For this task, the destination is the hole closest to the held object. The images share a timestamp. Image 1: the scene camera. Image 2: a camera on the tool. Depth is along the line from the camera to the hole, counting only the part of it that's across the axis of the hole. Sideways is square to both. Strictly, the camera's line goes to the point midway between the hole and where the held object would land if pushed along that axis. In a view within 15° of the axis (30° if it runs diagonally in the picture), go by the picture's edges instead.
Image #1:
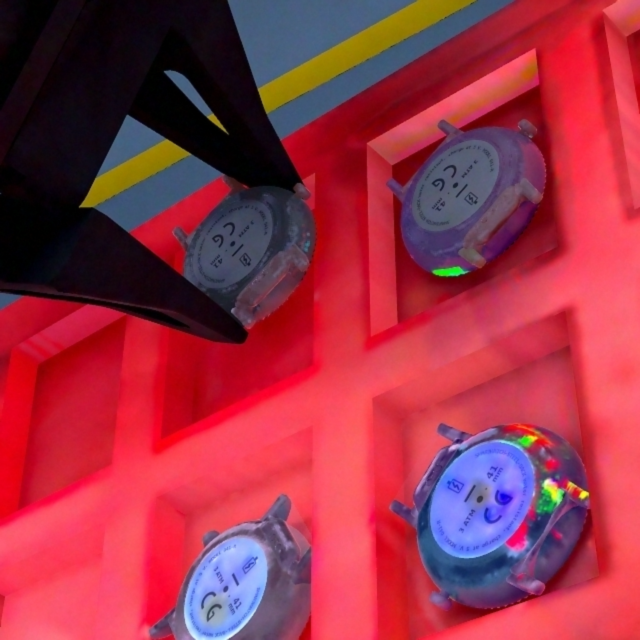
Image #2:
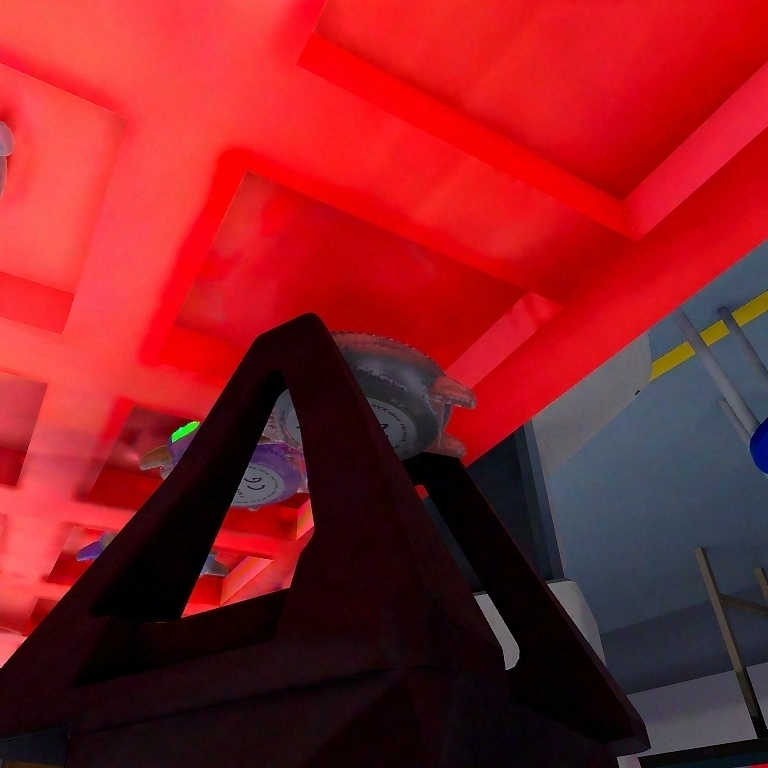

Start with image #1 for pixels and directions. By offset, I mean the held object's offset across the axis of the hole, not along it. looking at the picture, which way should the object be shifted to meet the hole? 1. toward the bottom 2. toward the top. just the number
1

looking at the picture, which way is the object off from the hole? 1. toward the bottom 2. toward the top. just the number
2

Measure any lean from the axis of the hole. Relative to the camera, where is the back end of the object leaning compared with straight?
Toward the camera

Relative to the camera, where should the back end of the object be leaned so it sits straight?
Away from the camera

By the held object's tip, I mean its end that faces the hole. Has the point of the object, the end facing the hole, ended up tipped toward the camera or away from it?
Away from it

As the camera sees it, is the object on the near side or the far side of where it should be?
the near side

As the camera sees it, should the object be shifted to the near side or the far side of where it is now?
the far side
